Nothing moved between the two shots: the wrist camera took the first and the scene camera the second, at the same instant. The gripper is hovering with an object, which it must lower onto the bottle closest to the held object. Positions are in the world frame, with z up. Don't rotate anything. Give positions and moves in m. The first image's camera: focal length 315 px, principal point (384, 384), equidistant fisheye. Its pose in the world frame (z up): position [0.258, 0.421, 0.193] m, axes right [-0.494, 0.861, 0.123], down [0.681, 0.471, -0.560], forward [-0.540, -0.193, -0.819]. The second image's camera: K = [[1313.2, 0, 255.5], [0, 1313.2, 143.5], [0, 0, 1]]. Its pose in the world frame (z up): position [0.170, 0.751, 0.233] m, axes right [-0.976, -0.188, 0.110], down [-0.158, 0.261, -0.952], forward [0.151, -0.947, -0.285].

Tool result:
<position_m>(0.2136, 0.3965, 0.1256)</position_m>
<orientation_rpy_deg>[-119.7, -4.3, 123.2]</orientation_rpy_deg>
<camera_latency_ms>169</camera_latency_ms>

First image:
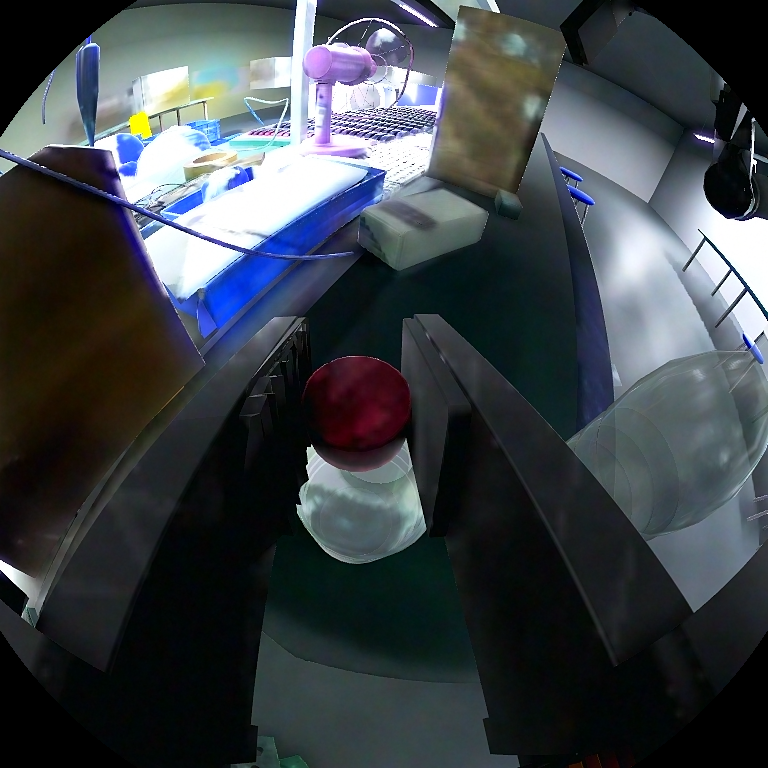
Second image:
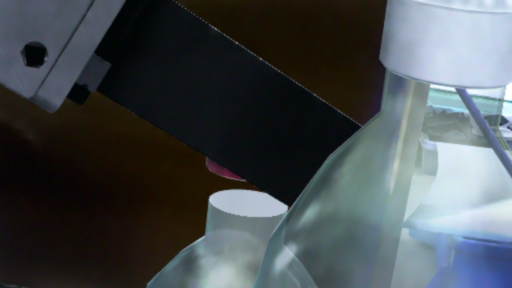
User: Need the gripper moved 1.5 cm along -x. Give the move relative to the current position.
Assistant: (-0.0150, 0.0000, 0.0000)
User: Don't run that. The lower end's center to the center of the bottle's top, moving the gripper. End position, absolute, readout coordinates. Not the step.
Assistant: (0.2121, 0.4027, 0.1185)
